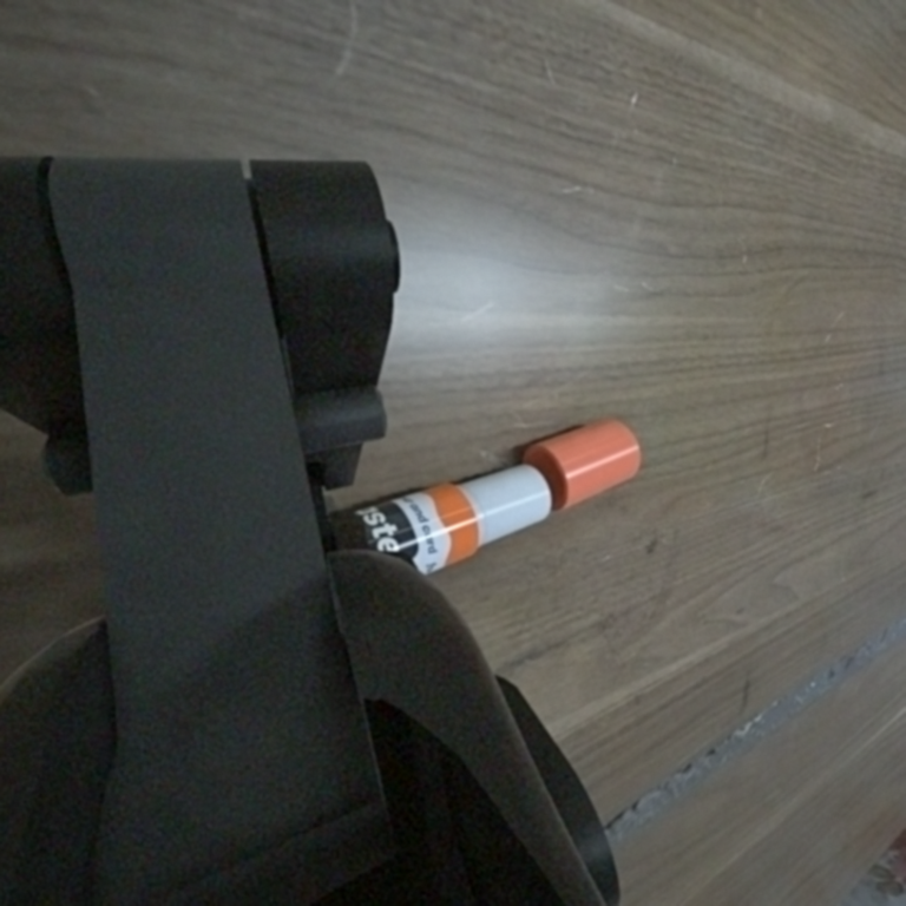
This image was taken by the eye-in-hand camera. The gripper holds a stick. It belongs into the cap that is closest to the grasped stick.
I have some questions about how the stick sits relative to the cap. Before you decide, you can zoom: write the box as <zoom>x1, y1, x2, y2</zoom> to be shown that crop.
<zoom>330, 380, 650, 700</zoom>
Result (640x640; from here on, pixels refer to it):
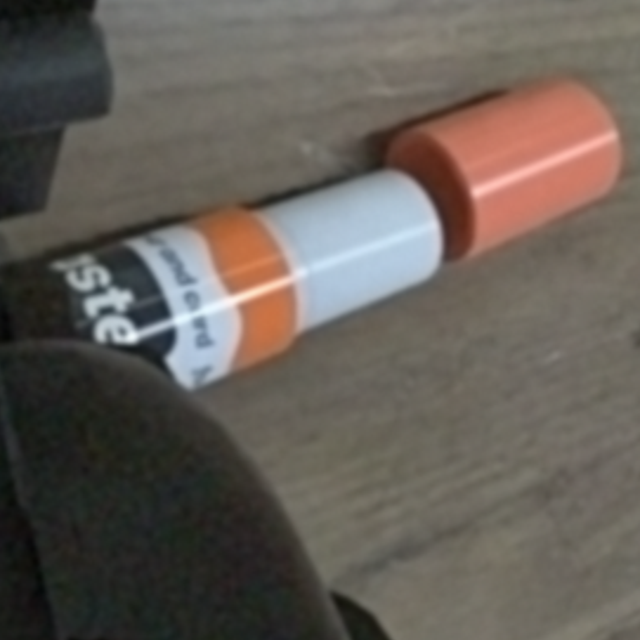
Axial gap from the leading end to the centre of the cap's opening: 6 mm

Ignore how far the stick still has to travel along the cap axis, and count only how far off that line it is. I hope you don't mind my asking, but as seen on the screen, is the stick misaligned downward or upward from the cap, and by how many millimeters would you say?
Downward, 3 mm
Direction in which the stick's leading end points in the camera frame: [0.83, -0.23, 0.51]
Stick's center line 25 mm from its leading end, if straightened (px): (281, 275)

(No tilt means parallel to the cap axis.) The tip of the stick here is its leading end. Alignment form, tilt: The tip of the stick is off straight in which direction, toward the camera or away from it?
The tip is off straight by 7° away from the camera.

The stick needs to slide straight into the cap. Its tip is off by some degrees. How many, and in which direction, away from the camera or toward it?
7 degrees, away from the camera.
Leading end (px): (400, 225)
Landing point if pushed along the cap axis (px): (426, 214)
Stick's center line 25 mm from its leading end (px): (287, 267)
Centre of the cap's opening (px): (427, 197)

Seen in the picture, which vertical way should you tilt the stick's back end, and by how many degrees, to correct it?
Down, 2°

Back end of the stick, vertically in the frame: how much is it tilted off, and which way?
2°, up

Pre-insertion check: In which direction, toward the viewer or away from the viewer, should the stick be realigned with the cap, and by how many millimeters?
Toward the viewer, 2 mm
